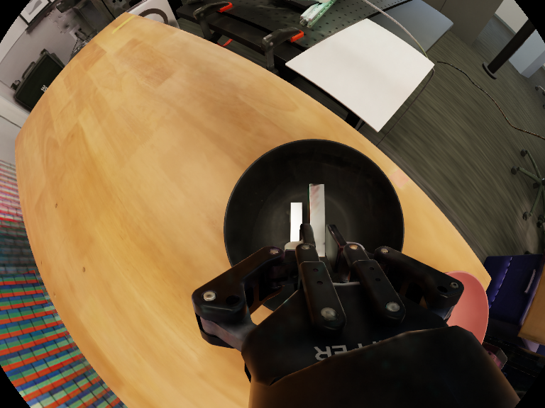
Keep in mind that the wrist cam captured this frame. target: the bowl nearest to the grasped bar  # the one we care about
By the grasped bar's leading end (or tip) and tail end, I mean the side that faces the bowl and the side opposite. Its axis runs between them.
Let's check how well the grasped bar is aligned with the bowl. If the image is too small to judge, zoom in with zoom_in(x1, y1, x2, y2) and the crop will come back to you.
zoom_in(160, 50, 490, 380)
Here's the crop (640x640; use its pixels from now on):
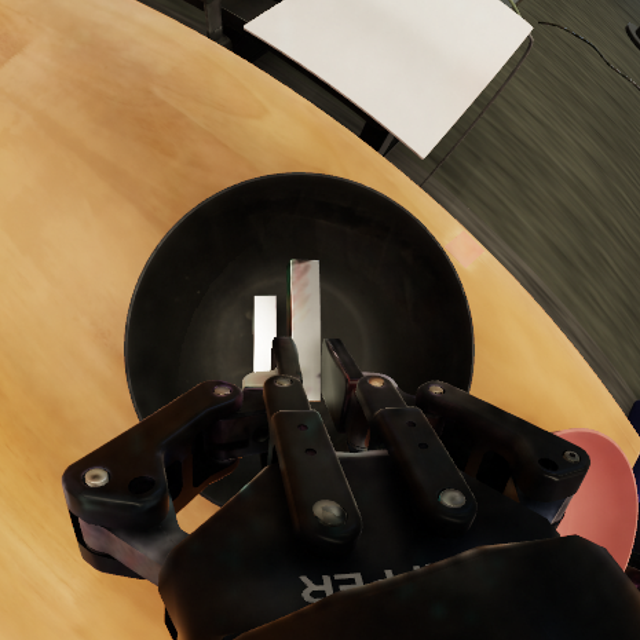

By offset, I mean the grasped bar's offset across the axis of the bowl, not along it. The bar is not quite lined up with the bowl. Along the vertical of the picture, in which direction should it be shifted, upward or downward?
Downward

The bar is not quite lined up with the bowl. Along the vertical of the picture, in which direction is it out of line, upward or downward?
Upward

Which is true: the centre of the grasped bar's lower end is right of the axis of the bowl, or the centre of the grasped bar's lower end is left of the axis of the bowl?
Left

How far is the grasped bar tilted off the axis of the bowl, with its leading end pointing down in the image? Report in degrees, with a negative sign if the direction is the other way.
-0.9
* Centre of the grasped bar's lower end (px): (301, 331)
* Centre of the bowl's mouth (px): (311, 343)
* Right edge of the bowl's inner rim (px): (472, 337)
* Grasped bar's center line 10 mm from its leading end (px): (305, 329)
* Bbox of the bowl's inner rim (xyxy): [129, 175, 472, 523]
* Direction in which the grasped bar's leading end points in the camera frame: [0.02, 0.18, 0.98]

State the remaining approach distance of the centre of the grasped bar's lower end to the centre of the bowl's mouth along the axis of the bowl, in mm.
Can't tell exactly when looking along the axis: roughly 0 to 17 mm. A look from the side would settle it.
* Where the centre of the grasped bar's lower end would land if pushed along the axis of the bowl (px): (298, 334)
